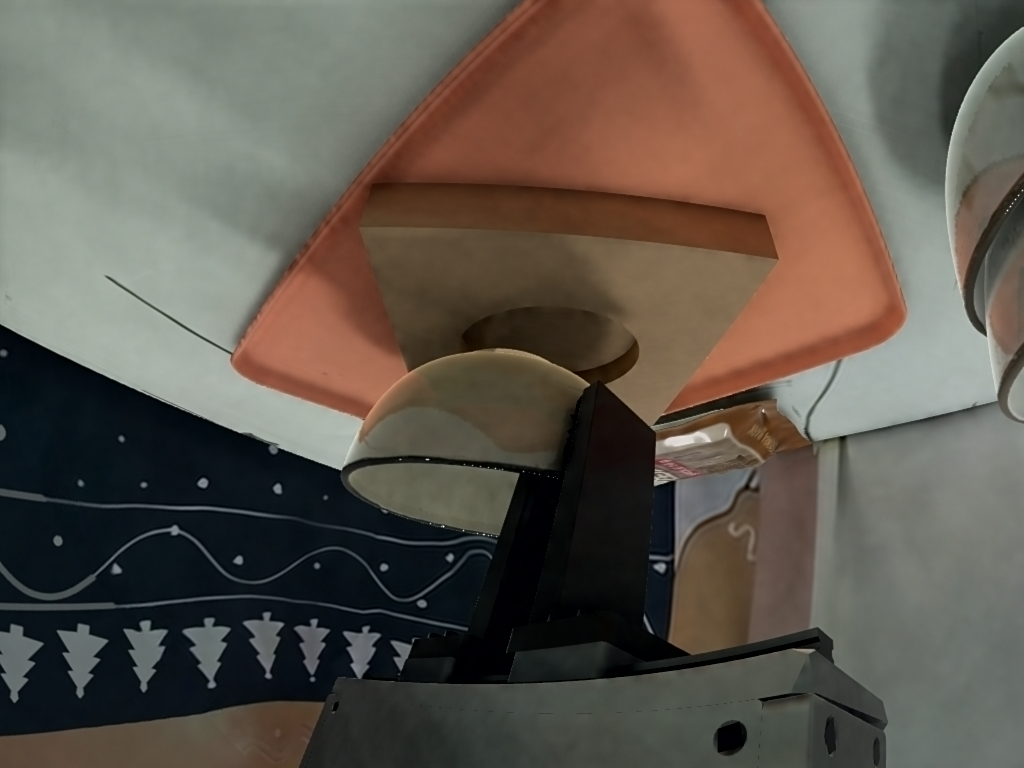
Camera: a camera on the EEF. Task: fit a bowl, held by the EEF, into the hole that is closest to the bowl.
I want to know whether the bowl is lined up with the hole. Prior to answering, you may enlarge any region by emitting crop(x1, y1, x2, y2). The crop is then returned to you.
crop(290, 140, 790, 640)
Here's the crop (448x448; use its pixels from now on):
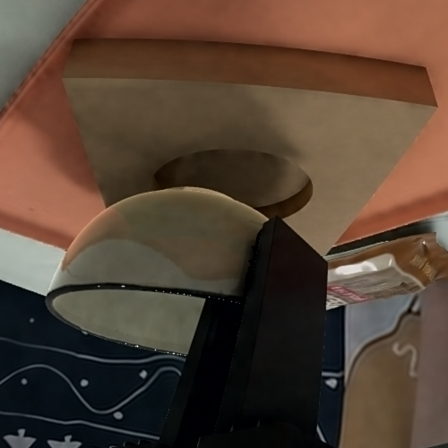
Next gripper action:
Tilt the bowl's back end 3.7° right and 2.6° away from the camera, pivoting on its leading end. Move the bowl 16.2 mm right and 5.5 mm towards the camera. Then slide it straight in.
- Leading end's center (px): [195, 211]
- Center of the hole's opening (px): [231, 193]
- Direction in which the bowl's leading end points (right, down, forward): [0.11, -0.89, 0.45]
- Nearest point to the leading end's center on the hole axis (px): [231, 208]
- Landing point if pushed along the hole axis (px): [196, 197]
